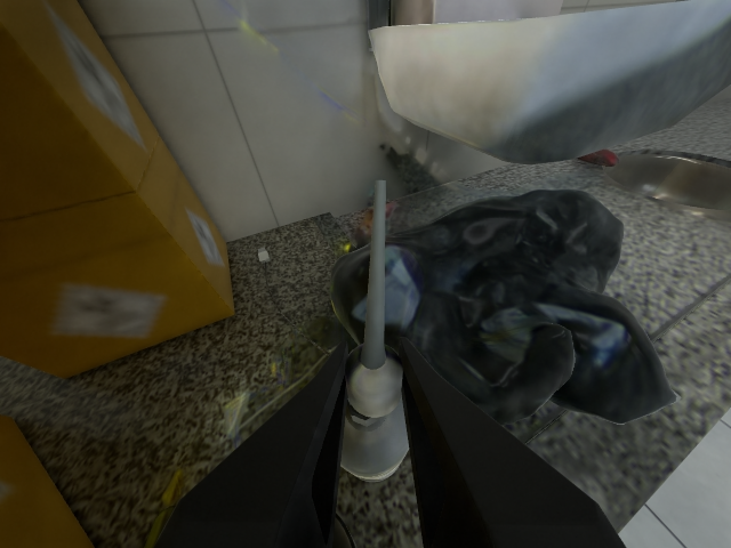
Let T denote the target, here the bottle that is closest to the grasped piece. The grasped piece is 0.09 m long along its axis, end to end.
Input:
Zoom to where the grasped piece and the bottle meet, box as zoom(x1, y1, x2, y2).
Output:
zoom(290, 280, 480, 470)
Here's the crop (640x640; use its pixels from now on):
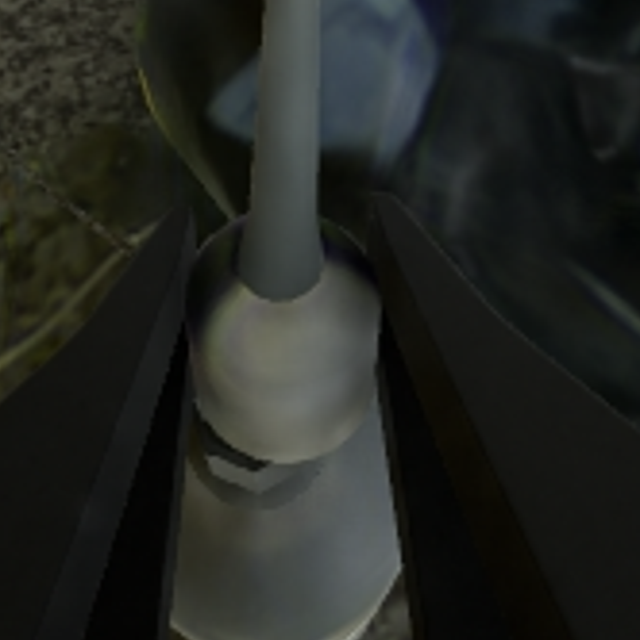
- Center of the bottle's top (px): [251, 395]
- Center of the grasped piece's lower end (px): [284, 368]
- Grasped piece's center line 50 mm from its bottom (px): [275, 101]
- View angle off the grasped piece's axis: 30 deg
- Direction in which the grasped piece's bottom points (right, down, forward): [0.04, 0.83, 0.55]
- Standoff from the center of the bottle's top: 1.1 cm
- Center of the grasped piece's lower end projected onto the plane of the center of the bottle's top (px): [285, 392]

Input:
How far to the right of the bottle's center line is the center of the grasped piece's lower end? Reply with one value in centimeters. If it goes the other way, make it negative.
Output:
0.5

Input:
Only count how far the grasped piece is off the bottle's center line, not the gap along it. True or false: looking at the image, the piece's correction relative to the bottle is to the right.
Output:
False

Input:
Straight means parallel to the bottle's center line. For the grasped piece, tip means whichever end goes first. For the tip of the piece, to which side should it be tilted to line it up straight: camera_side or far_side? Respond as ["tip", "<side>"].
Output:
["tip", "far_side"]

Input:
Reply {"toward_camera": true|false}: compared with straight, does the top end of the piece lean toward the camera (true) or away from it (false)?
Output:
{"toward_camera": false}

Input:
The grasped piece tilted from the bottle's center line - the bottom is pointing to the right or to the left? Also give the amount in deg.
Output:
Left, 2 deg

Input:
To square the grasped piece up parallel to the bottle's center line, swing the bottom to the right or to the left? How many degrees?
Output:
Right, 2 deg
